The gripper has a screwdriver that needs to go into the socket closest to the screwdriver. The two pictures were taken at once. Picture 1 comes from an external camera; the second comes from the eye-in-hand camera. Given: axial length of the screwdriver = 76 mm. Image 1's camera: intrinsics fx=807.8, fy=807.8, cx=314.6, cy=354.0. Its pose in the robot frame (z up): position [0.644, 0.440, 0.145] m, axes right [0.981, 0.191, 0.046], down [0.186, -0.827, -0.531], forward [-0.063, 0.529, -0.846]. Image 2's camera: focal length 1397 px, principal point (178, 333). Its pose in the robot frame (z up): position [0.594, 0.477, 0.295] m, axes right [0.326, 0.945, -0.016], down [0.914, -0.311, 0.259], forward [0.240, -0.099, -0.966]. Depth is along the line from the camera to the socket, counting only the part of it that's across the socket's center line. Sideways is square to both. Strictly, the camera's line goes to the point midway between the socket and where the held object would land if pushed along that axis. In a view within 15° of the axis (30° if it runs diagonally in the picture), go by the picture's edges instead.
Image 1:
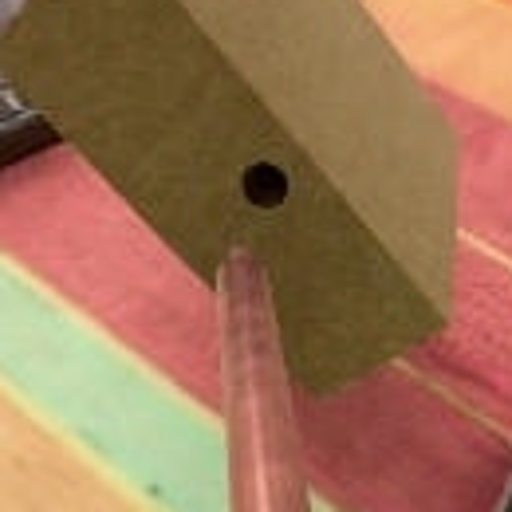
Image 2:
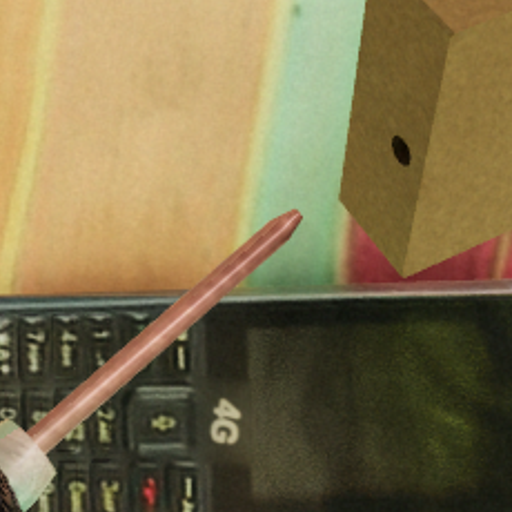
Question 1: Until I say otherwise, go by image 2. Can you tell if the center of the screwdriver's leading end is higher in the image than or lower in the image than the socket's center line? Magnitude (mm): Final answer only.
2.6 mm lower

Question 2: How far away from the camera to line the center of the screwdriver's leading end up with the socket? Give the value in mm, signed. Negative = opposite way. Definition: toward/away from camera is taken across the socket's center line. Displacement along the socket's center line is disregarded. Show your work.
Image 2: leading end at (297, 213), socket at (401, 151)
Image 1: leading end at (239, 256), socket at (264, 185)
Let g be the gap along the axis, d the offset away from image 2's camera, and s the offset downward in image 2
s ≈ 2.6 mm
In image 2 it looks 17.0 mm out along the axis: 0.89 g + 0.46 d = 17.0
In image 1 it looks 0.9 mm across the axis (right is positive): 0.54 d + 0.84 s = 0.9
Solving: g = 20.3 mm, d = -2.4 mm
=> 2.4

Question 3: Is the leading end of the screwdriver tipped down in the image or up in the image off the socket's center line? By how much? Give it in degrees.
17 degrees up

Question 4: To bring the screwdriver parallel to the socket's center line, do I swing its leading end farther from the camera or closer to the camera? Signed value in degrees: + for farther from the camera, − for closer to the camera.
-2
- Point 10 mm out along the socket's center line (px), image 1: (242, 227)
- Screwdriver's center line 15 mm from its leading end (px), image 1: (251, 355)
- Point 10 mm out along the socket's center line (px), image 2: (345, 174)
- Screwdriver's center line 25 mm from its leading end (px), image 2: (173, 322)
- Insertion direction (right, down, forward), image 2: [0.88, -0.39, 0.28]
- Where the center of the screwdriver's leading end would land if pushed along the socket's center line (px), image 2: (414, 164)
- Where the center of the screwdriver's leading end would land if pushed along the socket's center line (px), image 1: (287, 163)

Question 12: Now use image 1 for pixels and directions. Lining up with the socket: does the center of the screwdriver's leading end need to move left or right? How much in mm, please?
1.0 mm left
